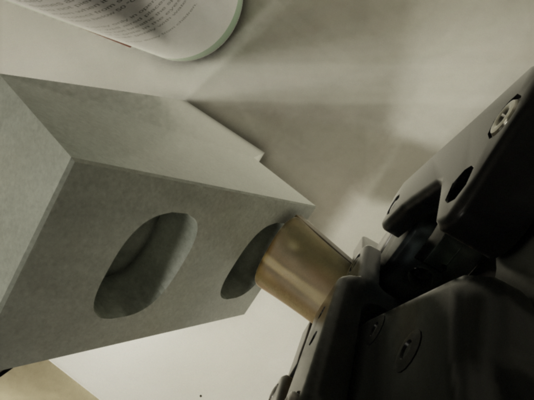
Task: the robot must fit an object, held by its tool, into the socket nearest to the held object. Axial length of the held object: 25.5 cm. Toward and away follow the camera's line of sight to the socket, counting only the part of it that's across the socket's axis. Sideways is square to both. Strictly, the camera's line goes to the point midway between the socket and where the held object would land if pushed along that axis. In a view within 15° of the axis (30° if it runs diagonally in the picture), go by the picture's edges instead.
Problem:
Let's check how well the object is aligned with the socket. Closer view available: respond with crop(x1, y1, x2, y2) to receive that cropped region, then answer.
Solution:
crop(190, 150, 360, 320)
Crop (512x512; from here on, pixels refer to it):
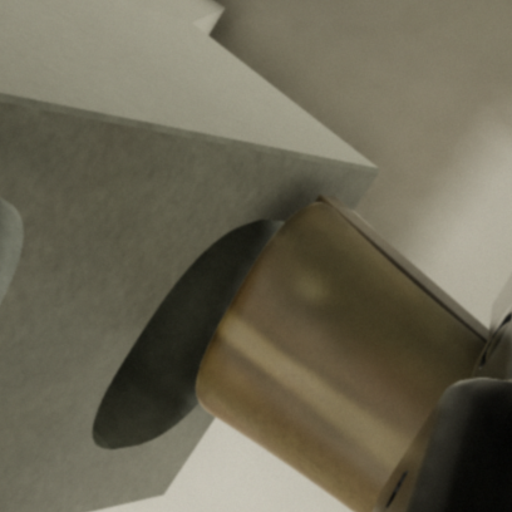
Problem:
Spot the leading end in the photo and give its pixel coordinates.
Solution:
(266, 298)
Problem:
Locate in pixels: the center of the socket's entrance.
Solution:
(197, 337)
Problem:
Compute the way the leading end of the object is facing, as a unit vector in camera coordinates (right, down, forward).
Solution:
[-0.70, -0.50, 0.50]
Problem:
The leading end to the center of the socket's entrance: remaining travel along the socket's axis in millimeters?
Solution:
3.2 mm
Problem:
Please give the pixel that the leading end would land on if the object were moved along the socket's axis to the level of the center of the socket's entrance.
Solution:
(250, 284)
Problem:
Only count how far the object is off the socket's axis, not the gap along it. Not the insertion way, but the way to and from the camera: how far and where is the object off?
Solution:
1.1 mm too far from the camera
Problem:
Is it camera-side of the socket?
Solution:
No.
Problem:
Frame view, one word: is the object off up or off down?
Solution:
up
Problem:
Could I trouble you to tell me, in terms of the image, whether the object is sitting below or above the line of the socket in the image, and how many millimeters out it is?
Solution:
Above, 9.9 mm
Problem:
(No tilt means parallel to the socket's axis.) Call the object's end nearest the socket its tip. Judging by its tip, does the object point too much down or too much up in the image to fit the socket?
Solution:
down
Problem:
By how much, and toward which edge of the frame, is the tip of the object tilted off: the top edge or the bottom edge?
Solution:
4° toward the bottom edge
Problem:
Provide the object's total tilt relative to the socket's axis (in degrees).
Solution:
4
